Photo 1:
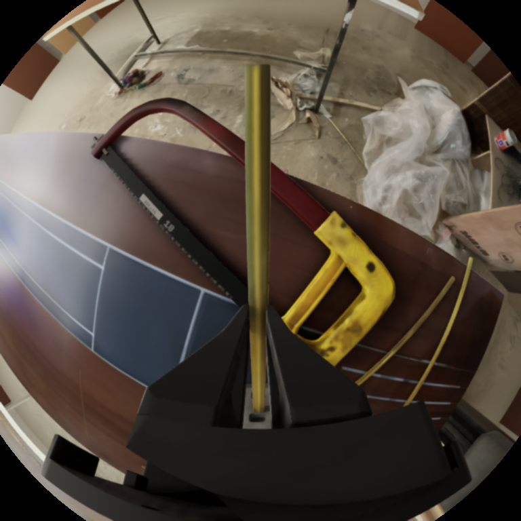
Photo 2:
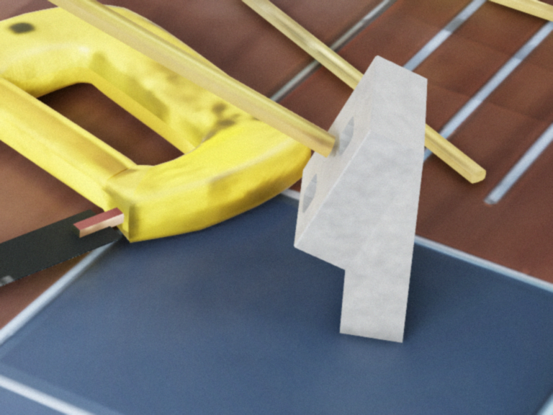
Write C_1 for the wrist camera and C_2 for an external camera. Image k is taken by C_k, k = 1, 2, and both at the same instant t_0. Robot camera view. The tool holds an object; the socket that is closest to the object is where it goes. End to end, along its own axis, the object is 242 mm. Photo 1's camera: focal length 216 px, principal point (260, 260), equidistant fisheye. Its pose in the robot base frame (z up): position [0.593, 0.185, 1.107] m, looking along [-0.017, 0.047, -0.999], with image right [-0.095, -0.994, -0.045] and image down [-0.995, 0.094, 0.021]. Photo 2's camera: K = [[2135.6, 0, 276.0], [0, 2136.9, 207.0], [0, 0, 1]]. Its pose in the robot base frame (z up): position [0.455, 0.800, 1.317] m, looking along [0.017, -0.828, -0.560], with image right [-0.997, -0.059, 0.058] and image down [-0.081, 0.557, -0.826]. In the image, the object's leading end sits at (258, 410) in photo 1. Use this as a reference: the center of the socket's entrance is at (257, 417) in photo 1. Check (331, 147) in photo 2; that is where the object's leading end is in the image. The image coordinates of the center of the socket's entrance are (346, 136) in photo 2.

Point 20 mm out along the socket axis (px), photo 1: (254, 408)
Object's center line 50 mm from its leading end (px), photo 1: (258, 384)
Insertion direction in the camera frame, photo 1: [0.11, 0.91, 0.41]
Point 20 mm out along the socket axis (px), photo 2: (291, 111)
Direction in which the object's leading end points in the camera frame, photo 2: [0.87, 0.48, 0.13]
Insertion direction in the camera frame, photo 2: [0.89, 0.40, 0.21]
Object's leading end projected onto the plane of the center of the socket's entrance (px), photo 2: (336, 149)
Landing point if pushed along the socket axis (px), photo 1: (258, 411)

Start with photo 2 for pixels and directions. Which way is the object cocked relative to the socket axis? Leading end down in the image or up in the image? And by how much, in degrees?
Down, 4.6°

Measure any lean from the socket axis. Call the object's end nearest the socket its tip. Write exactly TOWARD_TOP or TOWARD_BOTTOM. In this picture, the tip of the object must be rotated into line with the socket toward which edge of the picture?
TOWARD_TOP

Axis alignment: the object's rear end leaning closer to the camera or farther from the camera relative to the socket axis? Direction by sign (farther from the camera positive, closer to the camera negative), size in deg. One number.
4.5

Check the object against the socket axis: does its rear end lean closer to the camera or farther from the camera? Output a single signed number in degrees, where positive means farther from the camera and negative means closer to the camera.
4.5

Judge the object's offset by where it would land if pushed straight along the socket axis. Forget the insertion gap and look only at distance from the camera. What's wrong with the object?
Too far from the camera.
